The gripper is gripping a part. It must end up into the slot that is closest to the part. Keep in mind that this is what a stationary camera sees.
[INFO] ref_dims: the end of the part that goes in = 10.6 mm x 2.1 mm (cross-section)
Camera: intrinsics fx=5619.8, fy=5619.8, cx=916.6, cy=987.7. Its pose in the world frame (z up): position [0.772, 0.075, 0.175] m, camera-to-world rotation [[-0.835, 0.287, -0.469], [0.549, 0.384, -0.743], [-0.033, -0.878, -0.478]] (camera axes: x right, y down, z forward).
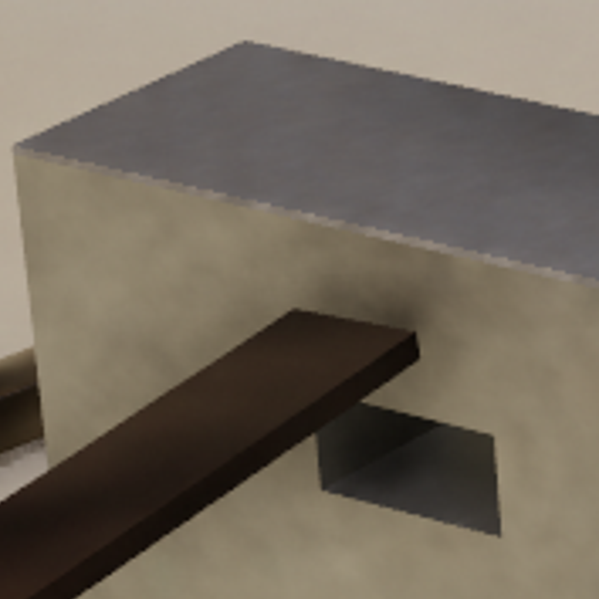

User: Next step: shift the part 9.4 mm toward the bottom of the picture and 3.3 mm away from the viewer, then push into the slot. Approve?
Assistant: No. Tilt the part's tail end 5 degrees toward the top of the picture and 4 degrees toward the viewer, pivoting on its leading end. Then make that move, and slide it straight in.
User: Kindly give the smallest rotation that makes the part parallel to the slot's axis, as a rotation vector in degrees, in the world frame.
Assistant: [2, -6, 1]
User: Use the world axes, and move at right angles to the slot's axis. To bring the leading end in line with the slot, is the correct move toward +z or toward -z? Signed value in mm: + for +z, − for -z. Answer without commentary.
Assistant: -9.7
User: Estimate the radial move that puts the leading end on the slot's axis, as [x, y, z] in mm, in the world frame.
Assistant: [-0.9, 2.1, -9.7]
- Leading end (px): x=359, y=331
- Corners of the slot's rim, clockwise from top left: x=311, y=389, x=494, y=435, x=501, y=537, x=320, y=490
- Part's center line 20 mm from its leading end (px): x=170, y=461
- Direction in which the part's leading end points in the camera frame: [0.56, -0.51, 0.65]
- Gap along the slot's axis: 1.1 mm
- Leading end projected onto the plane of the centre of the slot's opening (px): x=369, y=326
